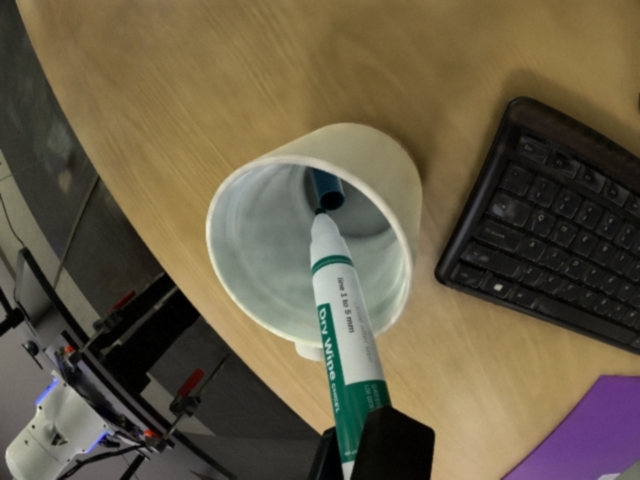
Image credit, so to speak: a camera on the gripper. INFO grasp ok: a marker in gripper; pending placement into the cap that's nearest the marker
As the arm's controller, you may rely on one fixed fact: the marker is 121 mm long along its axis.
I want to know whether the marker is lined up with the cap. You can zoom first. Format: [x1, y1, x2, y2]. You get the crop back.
[290, 160, 390, 260]
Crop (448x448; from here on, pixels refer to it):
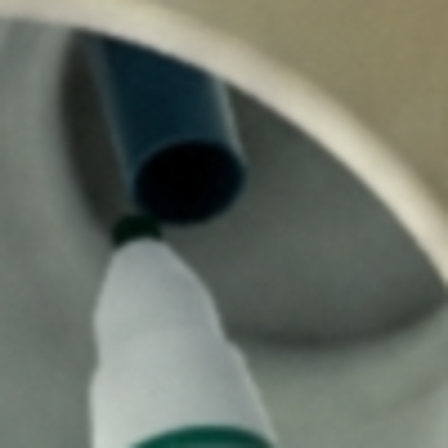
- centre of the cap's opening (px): [187, 182]
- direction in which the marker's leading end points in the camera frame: [-0.14, -0.73, 0.67]
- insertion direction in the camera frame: [-0.14, -0.72, 0.68]
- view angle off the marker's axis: 42.2°
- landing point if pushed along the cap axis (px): [122, 140]
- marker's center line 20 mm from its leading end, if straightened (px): [167, 349]
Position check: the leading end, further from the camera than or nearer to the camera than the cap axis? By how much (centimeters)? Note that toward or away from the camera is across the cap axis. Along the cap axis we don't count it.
0.9 cm nearer
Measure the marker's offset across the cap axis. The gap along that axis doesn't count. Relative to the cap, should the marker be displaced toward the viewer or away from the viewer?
Away from the viewer
